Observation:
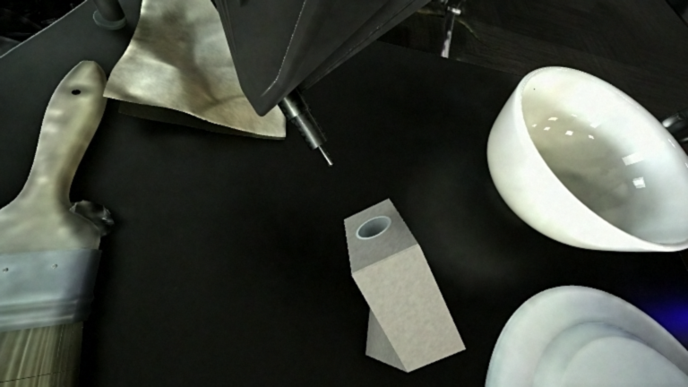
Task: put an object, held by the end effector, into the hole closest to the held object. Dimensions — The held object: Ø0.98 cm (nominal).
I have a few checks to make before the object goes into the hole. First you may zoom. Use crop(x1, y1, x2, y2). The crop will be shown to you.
crop(240, 40, 470, 270)
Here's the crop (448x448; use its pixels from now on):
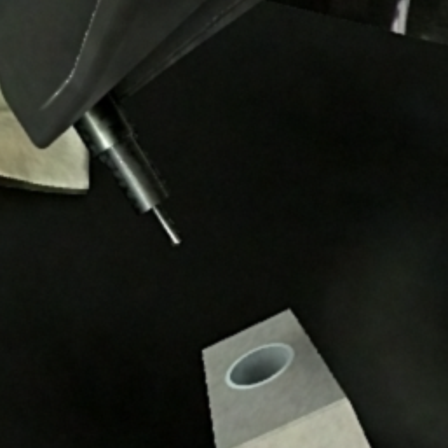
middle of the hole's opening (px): (259, 365)
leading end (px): (180, 245)
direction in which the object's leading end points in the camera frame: [0.52, 0.82, 0.24]
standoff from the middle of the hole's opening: 26.5 mm
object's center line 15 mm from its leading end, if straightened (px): (143, 175)
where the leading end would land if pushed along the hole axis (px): (236, 355)
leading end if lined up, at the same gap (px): (199, 246)
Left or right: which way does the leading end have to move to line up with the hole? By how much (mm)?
3.2 mm right
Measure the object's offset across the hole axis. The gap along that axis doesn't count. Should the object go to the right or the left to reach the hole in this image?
The right
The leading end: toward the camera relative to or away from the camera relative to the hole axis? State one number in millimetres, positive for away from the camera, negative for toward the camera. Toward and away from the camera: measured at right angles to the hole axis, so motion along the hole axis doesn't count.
8.3
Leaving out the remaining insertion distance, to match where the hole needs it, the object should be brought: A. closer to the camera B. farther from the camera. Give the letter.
A
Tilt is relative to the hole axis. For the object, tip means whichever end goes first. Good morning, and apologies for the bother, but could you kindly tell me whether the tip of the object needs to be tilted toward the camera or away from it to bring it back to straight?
Away
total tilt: 6°
